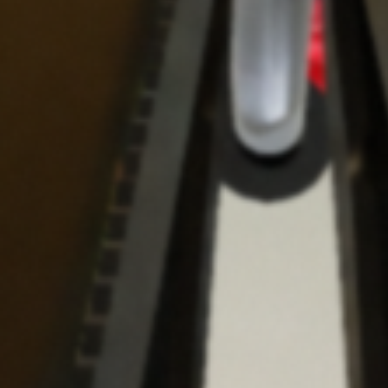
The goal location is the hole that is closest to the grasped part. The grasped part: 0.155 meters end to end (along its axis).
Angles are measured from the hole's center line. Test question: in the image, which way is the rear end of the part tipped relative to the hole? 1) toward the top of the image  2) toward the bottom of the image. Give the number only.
1
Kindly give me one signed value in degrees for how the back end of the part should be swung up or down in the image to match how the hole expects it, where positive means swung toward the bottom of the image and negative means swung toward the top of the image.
+13°
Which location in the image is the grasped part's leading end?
[268, 119]
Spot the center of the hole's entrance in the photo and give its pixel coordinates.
[269, 132]
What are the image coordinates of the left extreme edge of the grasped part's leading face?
[233, 119]
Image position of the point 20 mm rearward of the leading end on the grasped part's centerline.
[269, 58]
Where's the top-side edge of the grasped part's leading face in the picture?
[269, 85]
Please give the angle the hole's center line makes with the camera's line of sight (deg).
3
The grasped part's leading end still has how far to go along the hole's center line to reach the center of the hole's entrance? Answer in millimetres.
Unclear from nearly end-on: roughly 16 to 36 mm. A look from the side would help.
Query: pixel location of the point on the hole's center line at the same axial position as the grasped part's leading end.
[272, 123]
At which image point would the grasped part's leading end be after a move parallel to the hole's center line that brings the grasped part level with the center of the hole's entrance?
[265, 129]
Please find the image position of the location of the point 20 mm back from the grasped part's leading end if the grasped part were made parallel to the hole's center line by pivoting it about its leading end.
[272, 107]
